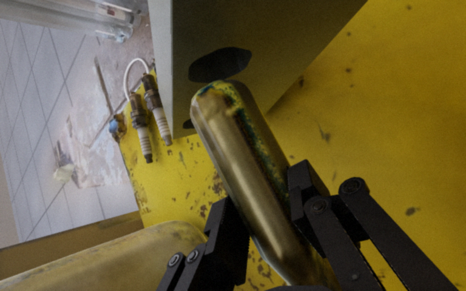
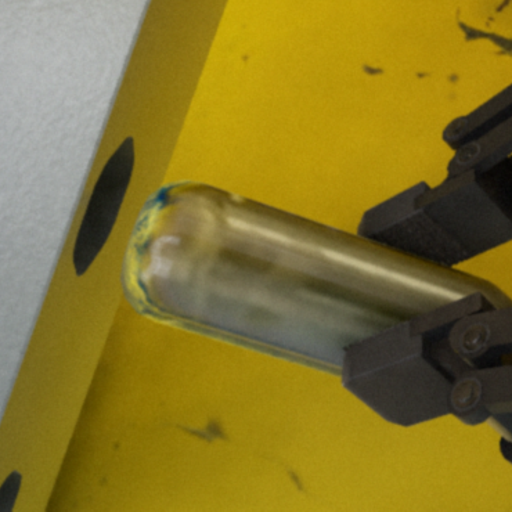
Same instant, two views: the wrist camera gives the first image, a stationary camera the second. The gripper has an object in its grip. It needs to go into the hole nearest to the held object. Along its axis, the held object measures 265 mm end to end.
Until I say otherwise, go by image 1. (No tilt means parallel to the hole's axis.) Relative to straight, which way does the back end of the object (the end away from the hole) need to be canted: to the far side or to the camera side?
Camera side
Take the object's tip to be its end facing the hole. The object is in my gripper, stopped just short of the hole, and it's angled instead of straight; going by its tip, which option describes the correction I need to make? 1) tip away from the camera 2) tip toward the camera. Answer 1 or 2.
1
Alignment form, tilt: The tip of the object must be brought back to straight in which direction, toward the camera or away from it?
The tip must be brought back 2.2° away from the camera.
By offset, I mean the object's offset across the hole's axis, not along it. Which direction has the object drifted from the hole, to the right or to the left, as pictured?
It has drifted to the left.
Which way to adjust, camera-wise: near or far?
Near.
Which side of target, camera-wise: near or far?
Far.
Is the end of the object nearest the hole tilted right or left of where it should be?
left
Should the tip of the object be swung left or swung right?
It should be swung right.
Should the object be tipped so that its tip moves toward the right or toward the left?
Its tip should move toward the right.
